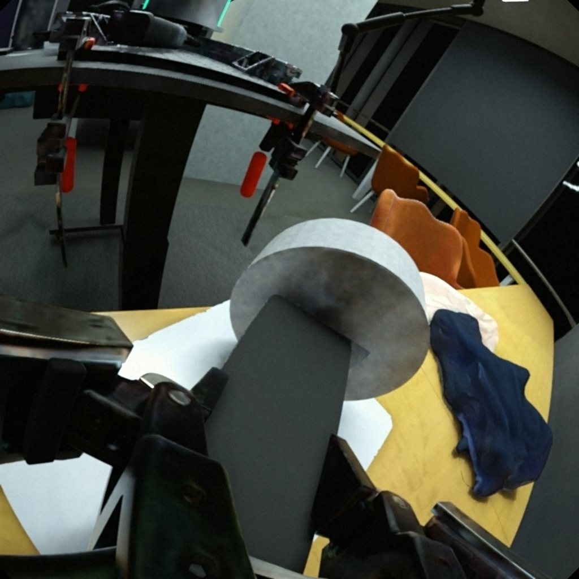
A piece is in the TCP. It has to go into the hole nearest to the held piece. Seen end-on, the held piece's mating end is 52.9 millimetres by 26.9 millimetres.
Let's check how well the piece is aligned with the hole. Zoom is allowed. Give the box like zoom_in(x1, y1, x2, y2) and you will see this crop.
zoom_in(80, 210, 430, 560)
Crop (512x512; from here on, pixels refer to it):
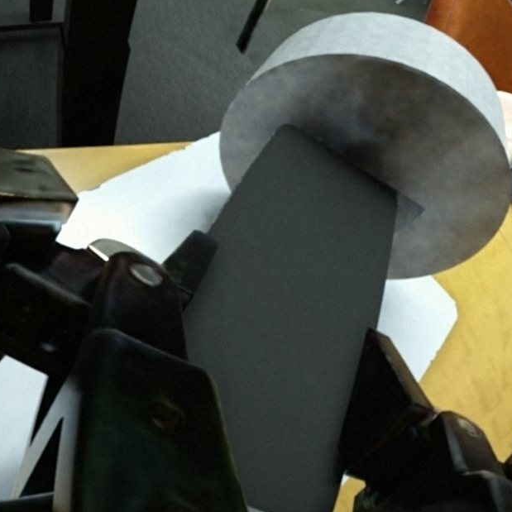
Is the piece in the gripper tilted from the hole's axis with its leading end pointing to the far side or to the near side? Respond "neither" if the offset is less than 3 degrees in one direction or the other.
far side
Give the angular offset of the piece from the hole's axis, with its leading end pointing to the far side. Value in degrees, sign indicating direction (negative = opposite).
7
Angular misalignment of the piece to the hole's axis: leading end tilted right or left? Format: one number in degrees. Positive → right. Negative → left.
-1
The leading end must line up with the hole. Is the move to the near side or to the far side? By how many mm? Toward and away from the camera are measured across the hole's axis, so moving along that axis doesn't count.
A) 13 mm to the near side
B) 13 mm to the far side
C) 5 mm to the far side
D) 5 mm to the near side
B
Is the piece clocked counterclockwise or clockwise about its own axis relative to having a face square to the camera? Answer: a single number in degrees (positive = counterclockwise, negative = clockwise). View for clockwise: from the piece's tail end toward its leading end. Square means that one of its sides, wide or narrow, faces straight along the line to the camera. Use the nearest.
-15
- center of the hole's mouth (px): (356, 194)
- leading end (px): (325, 177)
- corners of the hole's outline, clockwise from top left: (317, 139), (428, 209), (388, 239), (287, 178)
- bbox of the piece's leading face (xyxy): [259, 120, 395, 226]
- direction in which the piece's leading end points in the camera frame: [0.27, -0.47, 0.84]
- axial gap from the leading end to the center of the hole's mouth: 9 mm
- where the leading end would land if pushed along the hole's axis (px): (332, 162)
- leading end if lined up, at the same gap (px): (351, 210)
